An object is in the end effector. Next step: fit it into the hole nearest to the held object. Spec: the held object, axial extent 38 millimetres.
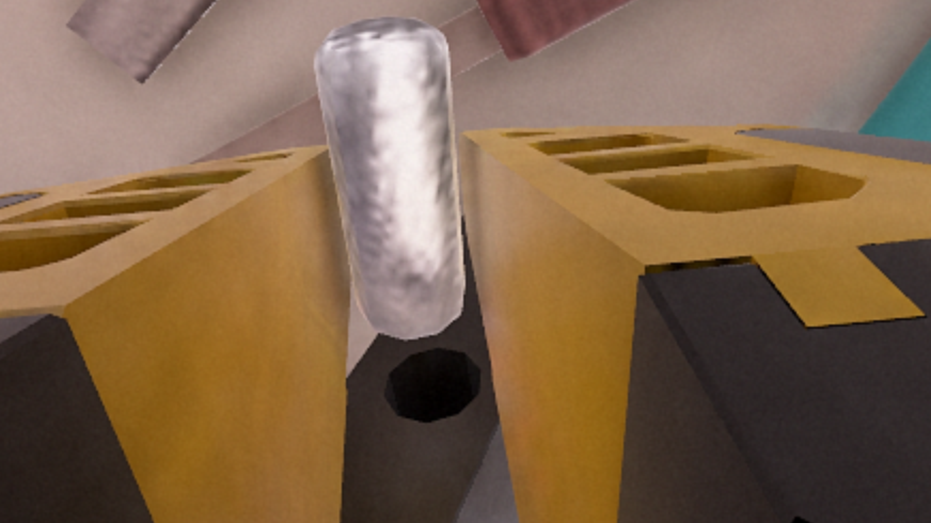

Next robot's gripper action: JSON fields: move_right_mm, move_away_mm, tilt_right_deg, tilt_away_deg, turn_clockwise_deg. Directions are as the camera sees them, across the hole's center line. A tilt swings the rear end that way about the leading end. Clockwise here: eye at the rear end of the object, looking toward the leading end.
{"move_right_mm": 0.4, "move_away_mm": 5.2, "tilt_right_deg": -4, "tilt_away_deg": 4, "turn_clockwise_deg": 0}
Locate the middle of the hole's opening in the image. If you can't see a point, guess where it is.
(432,383)
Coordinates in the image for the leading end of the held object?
(413,310)
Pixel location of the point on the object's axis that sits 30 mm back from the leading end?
(387,99)
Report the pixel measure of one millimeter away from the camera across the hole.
4.9
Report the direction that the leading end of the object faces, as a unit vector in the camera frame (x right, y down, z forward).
[0.08, 0.86, 0.51]
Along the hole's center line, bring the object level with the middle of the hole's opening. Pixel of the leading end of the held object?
(435,409)
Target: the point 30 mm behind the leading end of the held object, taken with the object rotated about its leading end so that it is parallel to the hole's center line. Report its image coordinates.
(365,94)
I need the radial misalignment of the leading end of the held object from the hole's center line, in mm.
5 mm
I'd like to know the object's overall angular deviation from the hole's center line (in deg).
6 degrees
